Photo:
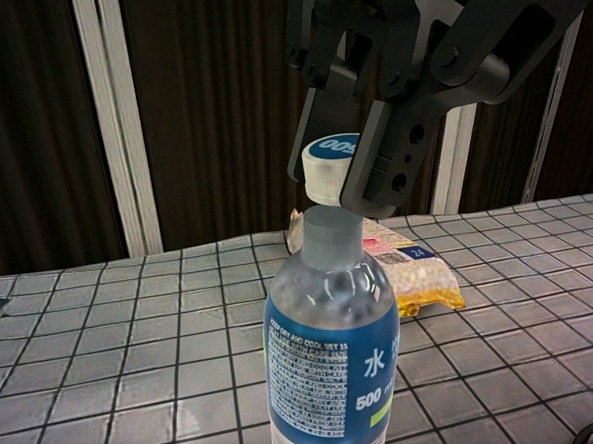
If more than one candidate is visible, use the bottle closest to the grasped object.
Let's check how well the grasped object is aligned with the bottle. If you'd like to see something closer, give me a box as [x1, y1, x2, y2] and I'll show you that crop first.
[280, 110, 440, 270]
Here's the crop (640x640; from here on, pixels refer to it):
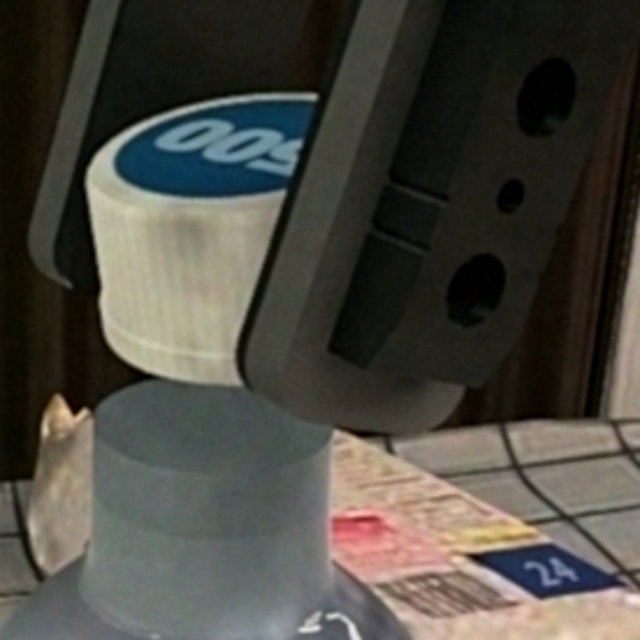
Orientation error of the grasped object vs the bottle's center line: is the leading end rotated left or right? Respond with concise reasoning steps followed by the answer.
Leading end at (260, 308)
10 mm back along its center line: (251, 215)
If it were straight, that would be at (264, 210)
The difference has a component of 13.3 px left
At about 10.49 px/mm, that's 13.3 / 10.49 = 1.3 mm
Its top leans asin(1.3 / 10) = 7° that way, so its leading end points right
So: Right
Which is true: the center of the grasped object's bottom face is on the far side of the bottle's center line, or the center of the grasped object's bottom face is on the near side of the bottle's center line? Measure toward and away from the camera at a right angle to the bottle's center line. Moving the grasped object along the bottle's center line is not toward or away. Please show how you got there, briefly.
Leading end at (260, 308), bottle at (212, 420)
Gap along the axis ≈ 13.3 mm
Pushed straight on, it lands at (255, 429)
Its miss has a component of 7.3 px to the near side
Scale that way ≈ 3.99 px/mm
Offset = 7.3 / 3.99 = 1.8 mm
So: Near side
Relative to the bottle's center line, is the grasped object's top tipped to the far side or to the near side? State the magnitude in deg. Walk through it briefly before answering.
Leading end at (260, 308)
10 mm back along its center line: (251, 215)
If it were straight, that would be at (264, 210)
The difference has a component of 3.3 px to the near side
At about 3.03 px/mm, that's 3.3 / 3.03 = 1.1 mm
Its top leans asin(1.1 / 10) = 6° that way, so its leading end points to the far side
So: 6 deg to the near side
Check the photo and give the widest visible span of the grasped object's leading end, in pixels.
318
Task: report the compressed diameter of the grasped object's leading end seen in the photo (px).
141
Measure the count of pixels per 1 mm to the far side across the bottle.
4.0
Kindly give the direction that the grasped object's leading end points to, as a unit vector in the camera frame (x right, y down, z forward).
[0.15, 0.85, 0.51]
